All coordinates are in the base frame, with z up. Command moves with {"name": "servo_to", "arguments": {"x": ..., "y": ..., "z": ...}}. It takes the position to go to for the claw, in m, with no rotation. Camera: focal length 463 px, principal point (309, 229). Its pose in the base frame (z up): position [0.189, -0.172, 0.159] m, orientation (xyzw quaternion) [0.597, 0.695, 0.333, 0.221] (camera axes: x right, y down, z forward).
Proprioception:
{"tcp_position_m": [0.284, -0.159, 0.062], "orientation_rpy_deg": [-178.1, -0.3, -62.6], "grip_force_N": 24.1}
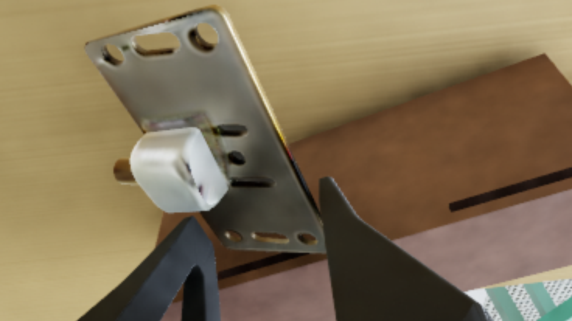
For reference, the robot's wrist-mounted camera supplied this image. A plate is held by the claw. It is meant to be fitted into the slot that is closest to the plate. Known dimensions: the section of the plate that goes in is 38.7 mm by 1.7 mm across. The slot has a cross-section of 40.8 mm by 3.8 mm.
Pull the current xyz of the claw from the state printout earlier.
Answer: [0.284, -0.159, 0.062]
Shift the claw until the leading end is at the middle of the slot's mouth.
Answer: {"name": "servo_to", "arguments": {"x": 0.296, "y": -0.159, "z": 0.056}}
